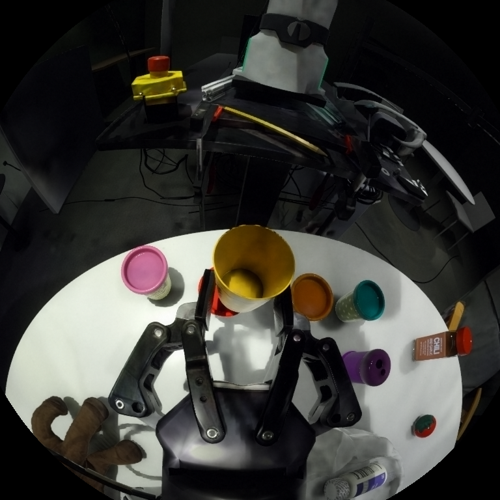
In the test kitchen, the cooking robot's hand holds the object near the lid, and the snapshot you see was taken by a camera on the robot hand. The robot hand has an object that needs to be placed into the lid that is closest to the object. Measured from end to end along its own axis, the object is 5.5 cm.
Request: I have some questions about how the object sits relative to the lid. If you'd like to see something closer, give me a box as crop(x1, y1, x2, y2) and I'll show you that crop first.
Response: crop(180, 220, 290, 330)
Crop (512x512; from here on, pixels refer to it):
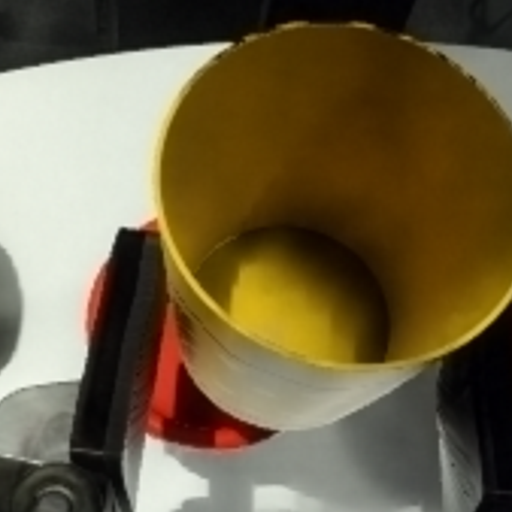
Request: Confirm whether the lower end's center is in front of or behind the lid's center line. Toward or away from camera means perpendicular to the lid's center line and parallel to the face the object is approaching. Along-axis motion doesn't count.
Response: in front
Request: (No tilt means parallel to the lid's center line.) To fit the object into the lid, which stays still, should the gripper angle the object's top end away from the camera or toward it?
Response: Angle the top end 3 degrees toward the camera.
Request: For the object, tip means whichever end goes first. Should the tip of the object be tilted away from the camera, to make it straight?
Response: Yes
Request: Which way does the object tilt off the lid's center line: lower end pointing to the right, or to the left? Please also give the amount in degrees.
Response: 1° left
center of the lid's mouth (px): (214, 322)
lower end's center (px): (284, 325)
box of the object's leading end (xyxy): [175, 227, 390, 431]
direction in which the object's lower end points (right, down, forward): [-0.19, 0.49, 0.85]
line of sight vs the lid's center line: 16°
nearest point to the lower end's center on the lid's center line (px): (222, 280)
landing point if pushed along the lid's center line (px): (268, 361)
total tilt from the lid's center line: 3°
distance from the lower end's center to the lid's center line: 13.3 mm
